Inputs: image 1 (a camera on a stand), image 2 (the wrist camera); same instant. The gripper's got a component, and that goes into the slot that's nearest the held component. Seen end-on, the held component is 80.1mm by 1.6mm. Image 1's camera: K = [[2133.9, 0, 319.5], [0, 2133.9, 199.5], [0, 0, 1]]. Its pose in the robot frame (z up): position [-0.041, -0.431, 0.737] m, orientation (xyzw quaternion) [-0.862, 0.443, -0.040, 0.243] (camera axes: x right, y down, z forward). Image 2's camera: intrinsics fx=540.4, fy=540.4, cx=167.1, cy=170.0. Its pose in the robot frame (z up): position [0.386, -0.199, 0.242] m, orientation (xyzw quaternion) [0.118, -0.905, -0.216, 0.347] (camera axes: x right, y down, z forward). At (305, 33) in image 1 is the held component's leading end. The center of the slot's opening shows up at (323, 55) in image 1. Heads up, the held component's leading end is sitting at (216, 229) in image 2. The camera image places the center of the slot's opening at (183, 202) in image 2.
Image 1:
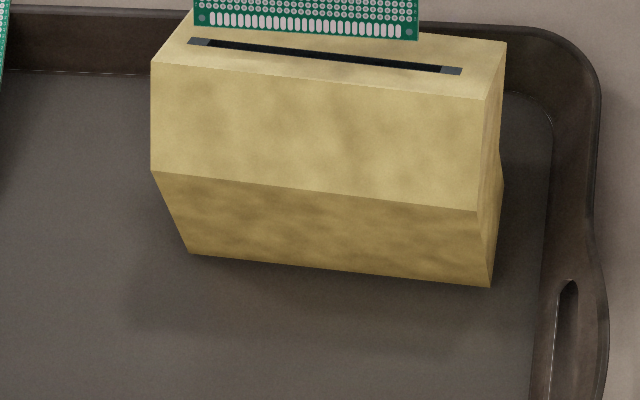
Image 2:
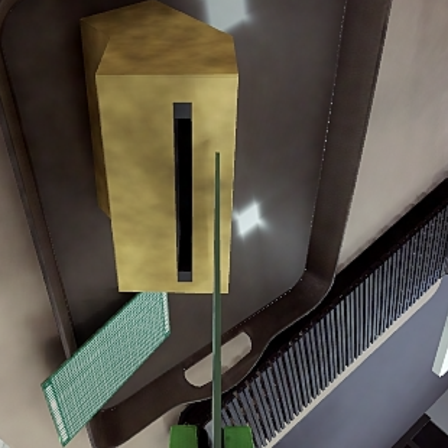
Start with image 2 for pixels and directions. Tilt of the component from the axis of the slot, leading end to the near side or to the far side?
near side

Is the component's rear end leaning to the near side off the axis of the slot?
no

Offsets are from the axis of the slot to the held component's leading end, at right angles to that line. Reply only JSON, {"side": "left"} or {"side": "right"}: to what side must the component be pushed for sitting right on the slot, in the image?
{"side": "left"}

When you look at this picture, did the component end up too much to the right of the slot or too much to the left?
right

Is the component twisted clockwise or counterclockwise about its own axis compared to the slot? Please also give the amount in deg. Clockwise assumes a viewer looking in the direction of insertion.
counterclockwise, 0.4°

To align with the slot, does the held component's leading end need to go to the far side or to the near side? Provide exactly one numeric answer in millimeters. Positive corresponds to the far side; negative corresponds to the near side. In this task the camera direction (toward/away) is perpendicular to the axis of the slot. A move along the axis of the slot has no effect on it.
-4
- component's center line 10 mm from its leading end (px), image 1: (304, 5)
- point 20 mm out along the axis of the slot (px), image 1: (325, 3)
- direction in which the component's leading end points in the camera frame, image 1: [0.00, 0.91, 0.40]
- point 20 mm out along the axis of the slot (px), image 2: (182, 231)
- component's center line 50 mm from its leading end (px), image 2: (215, 323)
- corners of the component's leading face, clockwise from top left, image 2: (215, 152), (219, 152), (216, 291), (213, 291)
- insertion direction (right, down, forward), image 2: [0.05, -0.55, 0.83]
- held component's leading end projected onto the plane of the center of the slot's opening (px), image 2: (215, 209)
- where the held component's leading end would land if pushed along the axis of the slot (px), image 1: (303, 69)

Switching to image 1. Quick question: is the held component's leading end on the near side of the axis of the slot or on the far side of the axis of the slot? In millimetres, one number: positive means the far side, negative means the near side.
-13

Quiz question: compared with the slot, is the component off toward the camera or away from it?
Toward it
